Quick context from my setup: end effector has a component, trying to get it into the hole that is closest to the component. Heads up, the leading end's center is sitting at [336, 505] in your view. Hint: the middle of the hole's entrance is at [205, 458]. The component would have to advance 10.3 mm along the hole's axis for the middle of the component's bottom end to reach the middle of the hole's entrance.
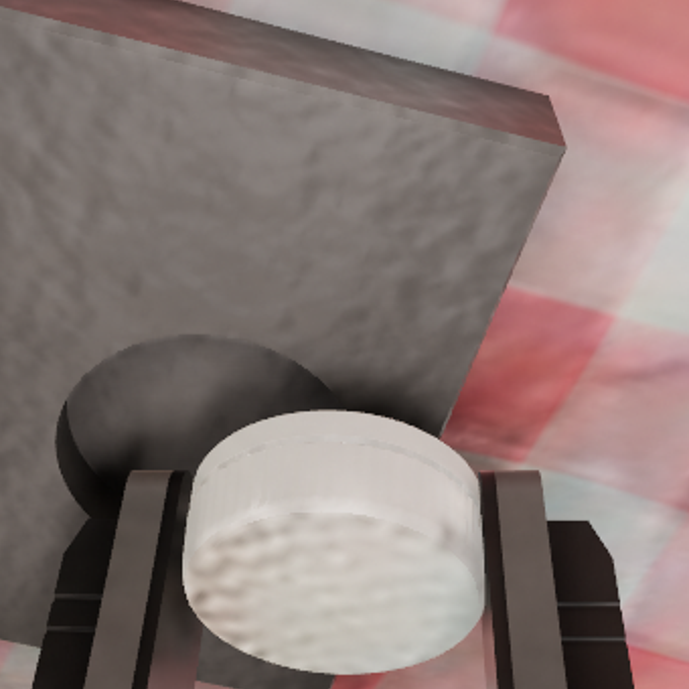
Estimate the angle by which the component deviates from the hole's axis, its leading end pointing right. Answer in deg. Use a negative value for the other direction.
1

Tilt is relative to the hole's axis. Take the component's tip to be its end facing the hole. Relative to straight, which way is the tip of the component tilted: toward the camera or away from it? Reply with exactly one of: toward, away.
toward

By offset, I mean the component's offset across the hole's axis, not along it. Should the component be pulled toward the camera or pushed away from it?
pushed

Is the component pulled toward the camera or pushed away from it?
pulled

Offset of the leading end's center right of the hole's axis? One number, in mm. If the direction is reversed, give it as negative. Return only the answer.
17

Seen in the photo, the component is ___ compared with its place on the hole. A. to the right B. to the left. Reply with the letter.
A

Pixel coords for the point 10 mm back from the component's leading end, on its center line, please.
[333, 574]

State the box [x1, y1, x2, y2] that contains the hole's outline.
[55, 334, 358, 566]

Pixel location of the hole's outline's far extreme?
[202, 565]

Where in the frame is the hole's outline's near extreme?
[209, 335]

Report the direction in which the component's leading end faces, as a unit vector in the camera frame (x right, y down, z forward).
[0.09, -0.68, 0.72]

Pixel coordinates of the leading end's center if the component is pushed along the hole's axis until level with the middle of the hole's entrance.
[336, 450]
